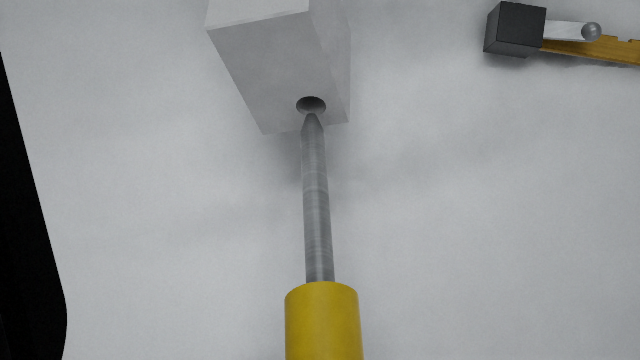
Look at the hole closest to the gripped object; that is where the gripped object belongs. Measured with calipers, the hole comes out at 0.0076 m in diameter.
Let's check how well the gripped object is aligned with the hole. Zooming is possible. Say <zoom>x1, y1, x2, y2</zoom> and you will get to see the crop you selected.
<zoom>240, 70, 400, 230</zoom>
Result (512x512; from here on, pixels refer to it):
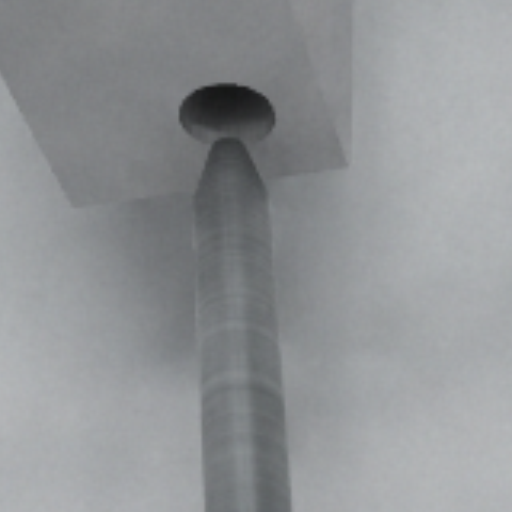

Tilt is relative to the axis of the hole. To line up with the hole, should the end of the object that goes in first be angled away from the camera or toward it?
toward

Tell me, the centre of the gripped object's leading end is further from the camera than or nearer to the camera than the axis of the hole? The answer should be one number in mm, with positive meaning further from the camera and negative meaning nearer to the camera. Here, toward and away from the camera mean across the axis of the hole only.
2

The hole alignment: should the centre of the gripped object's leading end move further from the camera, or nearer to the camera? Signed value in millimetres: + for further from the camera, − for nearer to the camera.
-2

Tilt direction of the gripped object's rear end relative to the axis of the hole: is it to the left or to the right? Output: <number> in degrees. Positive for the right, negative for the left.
4.6

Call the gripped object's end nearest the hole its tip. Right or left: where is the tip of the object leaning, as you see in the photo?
left
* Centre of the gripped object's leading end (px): (228, 146)
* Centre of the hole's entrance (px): (227, 116)
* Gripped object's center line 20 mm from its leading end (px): (239, 347)
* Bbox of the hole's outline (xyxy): [179, 83, 275, 148]
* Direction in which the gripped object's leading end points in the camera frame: [-0.05, -0.78, 0.62]
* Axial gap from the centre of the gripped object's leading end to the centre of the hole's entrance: 2 mm
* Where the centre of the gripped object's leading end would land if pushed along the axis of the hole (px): (229, 130)
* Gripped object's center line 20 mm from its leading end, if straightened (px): (216, 356)
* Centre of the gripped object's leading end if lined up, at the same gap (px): (226, 133)
